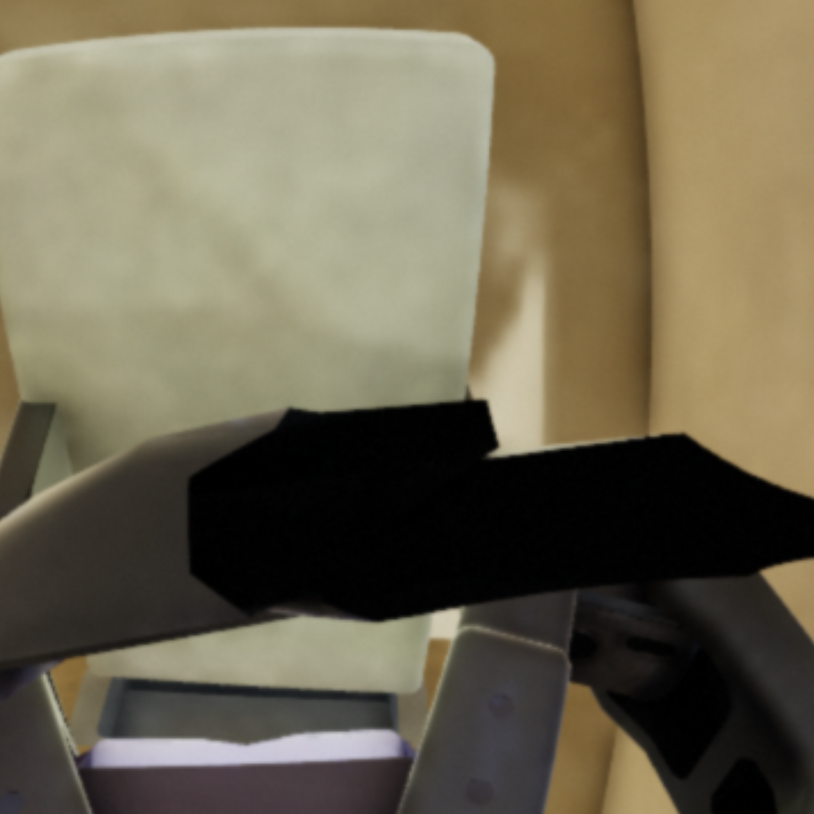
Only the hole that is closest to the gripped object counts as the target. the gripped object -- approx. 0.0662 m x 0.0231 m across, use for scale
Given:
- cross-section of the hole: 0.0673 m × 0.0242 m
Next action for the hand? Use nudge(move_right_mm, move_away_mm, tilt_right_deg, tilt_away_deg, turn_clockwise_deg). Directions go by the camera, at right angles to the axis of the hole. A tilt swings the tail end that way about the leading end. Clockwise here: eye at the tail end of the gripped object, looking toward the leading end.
nudge(-2.3, 3.5, 0, 2, -1)
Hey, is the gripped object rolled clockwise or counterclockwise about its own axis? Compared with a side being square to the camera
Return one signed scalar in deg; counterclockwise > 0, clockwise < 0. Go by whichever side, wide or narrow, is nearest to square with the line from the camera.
-8
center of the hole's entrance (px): (249, 705)
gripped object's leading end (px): (257, 647)
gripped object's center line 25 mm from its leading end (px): (252, 556)
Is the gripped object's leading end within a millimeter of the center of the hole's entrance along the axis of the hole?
no
